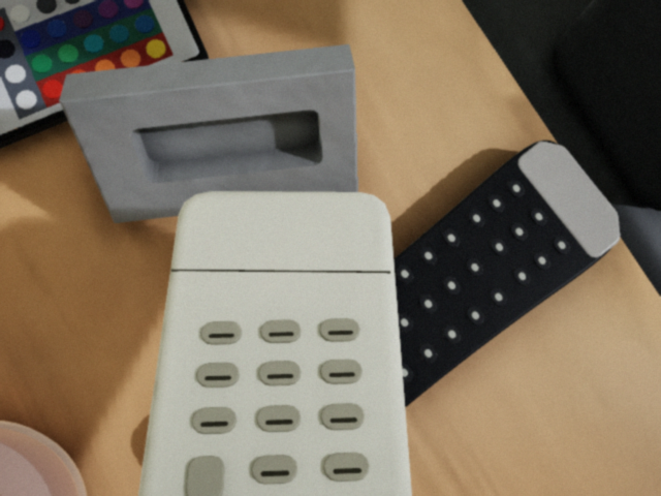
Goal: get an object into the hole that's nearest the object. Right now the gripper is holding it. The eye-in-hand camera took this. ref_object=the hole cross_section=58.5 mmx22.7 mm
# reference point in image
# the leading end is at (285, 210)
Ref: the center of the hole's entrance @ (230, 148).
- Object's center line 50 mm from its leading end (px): (281, 376)
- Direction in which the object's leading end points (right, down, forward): [-0.02, -0.83, 0.56]
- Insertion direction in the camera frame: [-0.11, -0.75, 0.65]
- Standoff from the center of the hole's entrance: 32.5 mm
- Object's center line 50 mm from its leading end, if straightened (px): (300, 362)
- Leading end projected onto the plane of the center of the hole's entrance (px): (279, 137)
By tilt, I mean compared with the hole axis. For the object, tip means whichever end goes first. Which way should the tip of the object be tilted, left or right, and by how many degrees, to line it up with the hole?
Left, 5 degrees
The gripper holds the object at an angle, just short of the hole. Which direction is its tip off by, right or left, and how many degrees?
Right, 5 degrees
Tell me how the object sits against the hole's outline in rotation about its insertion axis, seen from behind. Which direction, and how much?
Clockwise, 4 degrees
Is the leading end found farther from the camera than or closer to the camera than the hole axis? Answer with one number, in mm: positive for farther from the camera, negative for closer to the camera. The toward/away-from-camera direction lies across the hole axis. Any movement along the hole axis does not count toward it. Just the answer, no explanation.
-3.7
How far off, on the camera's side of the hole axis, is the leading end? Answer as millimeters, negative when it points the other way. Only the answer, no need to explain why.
+3.7
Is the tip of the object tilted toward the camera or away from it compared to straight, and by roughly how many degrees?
Toward the camera, 8°
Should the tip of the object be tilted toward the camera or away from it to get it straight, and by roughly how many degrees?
Away from the camera, 8°
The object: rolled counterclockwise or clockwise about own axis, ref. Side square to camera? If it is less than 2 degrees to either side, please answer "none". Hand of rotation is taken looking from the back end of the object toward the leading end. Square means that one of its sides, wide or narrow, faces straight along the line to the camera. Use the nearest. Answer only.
Counterclockwise
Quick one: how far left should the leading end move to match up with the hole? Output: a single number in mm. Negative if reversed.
+15.6
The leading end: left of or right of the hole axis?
Right
